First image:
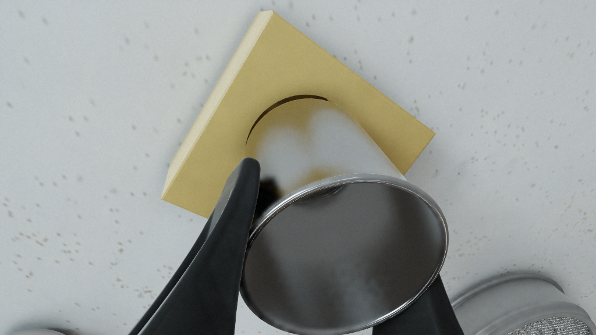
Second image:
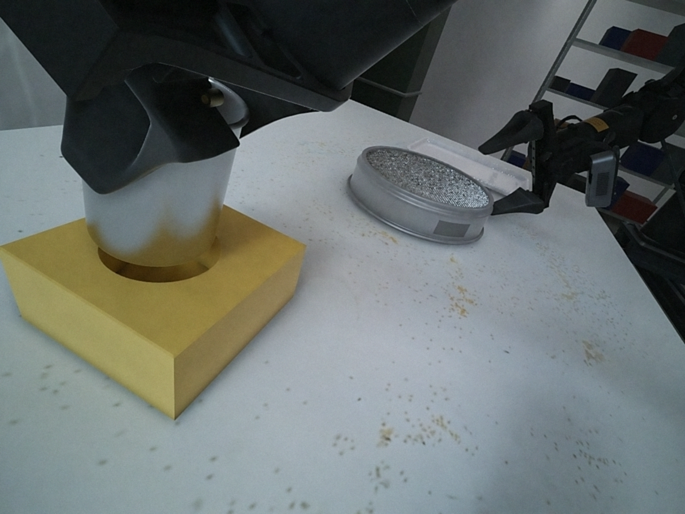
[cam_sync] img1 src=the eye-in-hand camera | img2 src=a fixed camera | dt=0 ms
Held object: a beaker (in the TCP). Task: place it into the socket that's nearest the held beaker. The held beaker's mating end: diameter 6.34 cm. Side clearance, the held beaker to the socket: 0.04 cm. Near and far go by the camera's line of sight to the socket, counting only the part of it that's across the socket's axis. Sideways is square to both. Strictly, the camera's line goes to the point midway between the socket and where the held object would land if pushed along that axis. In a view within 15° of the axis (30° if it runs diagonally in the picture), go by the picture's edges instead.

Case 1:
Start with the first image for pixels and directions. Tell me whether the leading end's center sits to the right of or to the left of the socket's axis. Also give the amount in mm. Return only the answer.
2.0 mm left
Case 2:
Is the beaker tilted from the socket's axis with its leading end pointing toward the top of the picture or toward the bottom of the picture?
up
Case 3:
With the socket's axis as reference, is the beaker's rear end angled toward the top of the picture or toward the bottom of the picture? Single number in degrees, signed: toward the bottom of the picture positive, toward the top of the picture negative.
6
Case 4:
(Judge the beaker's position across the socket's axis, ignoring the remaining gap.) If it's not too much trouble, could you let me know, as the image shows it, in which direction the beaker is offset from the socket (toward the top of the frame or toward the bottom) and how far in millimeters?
Toward the top of the frame, 3.6 mm
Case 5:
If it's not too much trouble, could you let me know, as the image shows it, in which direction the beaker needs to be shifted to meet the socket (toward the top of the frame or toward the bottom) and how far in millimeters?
Toward the bottom of the frame, 3.6 mm
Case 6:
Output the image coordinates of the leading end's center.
(304, 154)
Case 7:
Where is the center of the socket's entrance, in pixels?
(302, 152)
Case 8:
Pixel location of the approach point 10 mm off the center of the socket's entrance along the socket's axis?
(307, 158)
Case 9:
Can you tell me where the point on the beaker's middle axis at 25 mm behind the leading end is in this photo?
(313, 179)
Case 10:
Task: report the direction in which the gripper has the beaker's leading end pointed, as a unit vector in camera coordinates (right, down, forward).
[-0.15, -0.49, 0.86]
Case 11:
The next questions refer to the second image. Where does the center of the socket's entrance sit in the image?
(164, 246)
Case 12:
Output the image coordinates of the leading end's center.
(156, 230)
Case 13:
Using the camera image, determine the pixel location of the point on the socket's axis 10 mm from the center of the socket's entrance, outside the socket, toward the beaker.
(163, 232)
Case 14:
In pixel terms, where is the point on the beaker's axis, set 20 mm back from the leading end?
(158, 201)
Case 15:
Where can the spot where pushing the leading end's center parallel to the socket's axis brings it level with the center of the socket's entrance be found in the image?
(156, 247)
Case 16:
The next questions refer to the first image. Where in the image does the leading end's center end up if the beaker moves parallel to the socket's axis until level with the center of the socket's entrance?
(299, 146)
